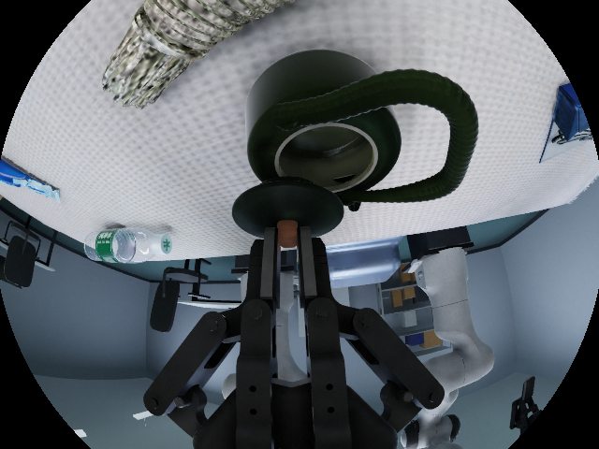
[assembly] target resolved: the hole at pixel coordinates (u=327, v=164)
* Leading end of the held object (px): (287, 199)
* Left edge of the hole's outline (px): (278, 167)
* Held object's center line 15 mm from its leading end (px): (287, 222)
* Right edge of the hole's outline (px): (373, 163)
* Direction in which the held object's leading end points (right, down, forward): [-0.03, -0.89, 0.46]
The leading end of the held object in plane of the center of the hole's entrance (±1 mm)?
No
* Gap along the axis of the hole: 11.0 mm
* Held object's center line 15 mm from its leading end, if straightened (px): (288, 222)
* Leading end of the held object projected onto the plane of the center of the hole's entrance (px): (287, 184)
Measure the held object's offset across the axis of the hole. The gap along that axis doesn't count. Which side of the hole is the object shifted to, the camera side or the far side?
The far side, 15.5 mm.
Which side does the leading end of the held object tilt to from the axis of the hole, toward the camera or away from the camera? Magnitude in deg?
Away, 1°
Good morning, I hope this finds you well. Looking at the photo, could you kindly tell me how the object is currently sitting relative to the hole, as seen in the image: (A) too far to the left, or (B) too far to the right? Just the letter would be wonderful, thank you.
A
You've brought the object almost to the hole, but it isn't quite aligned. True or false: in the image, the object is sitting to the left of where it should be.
True
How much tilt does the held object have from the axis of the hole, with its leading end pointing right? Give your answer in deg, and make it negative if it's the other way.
0
